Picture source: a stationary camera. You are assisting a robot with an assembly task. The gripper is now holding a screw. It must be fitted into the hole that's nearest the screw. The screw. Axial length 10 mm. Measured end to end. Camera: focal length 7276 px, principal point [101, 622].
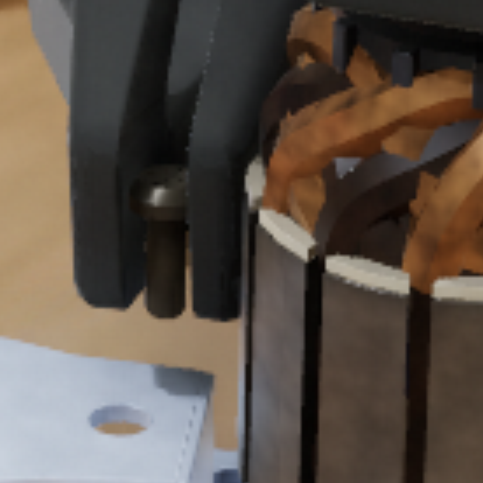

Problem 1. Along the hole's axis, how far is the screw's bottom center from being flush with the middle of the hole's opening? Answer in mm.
8 mm
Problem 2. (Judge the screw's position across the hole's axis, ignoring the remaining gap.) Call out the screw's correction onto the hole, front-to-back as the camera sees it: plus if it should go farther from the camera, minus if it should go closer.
-1 mm
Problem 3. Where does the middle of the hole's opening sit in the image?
[120, 419]
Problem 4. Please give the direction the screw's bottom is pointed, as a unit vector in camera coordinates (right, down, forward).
[-0.01, 0.89, 0.46]
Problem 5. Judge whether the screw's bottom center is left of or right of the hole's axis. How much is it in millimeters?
Right, 3 mm
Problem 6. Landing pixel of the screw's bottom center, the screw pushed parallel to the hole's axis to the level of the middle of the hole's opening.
[163, 411]
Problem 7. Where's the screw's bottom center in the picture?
[165, 312]
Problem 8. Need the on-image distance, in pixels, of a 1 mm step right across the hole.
14.9
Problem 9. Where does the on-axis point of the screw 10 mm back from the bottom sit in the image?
[167, 175]
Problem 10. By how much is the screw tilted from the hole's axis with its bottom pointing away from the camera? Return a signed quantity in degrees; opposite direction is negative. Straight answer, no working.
-5.0
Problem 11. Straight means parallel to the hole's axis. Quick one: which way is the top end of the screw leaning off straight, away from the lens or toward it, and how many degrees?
Away from the lens, 5.0°
